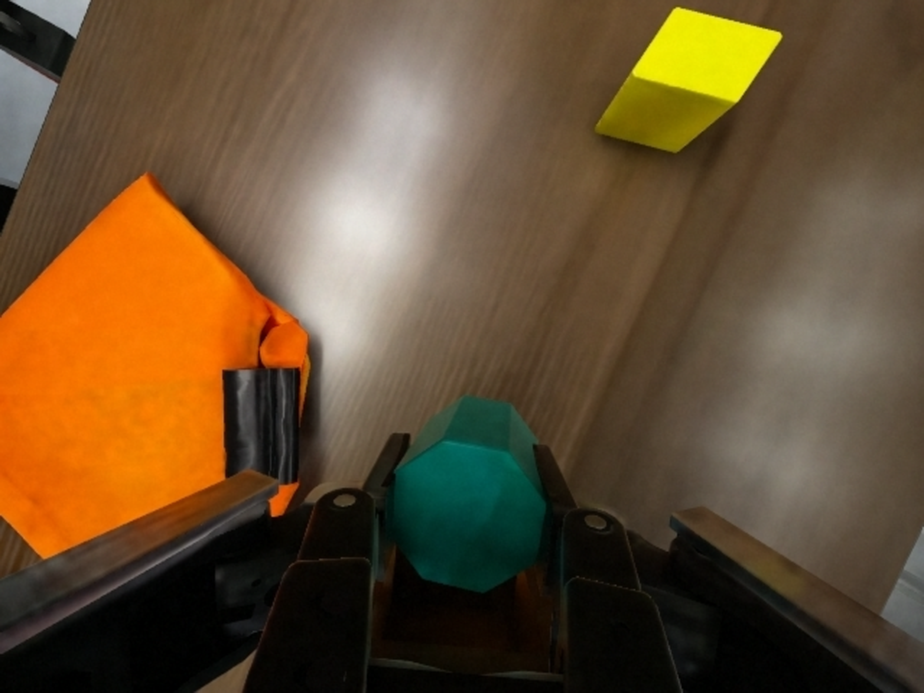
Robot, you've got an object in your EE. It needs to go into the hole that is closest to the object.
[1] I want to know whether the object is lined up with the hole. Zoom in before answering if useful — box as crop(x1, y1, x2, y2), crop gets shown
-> crop(240, 243, 690, 693)
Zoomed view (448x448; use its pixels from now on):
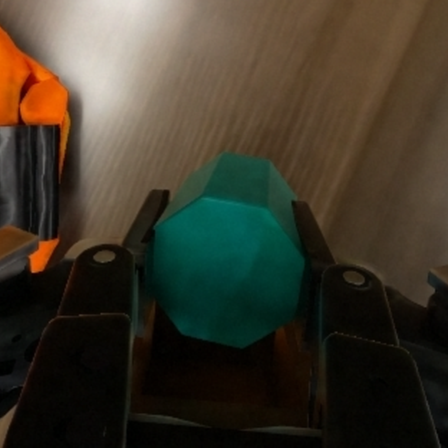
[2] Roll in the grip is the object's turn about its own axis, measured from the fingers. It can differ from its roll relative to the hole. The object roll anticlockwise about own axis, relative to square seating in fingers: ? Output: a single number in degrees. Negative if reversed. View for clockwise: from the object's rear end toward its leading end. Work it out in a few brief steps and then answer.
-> Across its leading end, its midline runs from (192, 286) to (253, 300)
Square in the fingers, that would run from (191, 288) to (253, 298)
So it's rolled about 6° clockwise
So: -6
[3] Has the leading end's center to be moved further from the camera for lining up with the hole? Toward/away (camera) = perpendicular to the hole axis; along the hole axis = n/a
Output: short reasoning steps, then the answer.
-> Leading end at (222, 293), hole at (215, 339)
Gap along the axis ≈ 11.2 mm
Pushed straight in, it lands at (219, 329)
Its miss has a component of 10.3 px further from the camera
Scale that way ≈ 2.14 px/mm
Offset = 10.3 / 2.14 = 4.8 mm
So: no
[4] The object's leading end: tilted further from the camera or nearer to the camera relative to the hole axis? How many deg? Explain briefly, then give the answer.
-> Leading end at (222, 293)
30 mm back along its center line: (237, 199)
If it were straight, that would be at (231, 193)
The difference has a component of 3.5 px nearer to the camera
At about 0.93 px/mm, that's 3.5 / 0.93 = 3.8 mm
Its rear end leans asin(3.8 / 30) = 7° that way, so its leading end points further from the camera
So: further, 7 deg
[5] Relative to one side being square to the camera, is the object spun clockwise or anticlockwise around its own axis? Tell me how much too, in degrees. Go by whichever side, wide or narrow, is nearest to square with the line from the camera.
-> clockwise, 2 deg
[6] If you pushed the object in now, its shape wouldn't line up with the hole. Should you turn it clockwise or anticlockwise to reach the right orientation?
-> Turn it anticlockwise.
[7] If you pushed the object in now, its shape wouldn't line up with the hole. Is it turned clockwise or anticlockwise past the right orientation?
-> It's turned clockwise past it.
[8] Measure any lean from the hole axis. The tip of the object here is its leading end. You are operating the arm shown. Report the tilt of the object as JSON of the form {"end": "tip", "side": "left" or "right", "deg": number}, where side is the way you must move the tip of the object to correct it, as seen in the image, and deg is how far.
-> {"end": "tip", "side": "right", "deg": 3}
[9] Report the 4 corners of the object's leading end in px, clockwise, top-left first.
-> (204, 252), (256, 263), (248, 352), (175, 334)
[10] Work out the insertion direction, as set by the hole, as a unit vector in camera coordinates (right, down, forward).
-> [-0.09, 1.00, 0.04]
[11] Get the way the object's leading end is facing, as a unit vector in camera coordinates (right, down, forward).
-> [-0.14, 0.98, 0.16]
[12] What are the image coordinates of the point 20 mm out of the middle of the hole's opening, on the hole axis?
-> (222, 271)
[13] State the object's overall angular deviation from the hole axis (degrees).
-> 8 deg
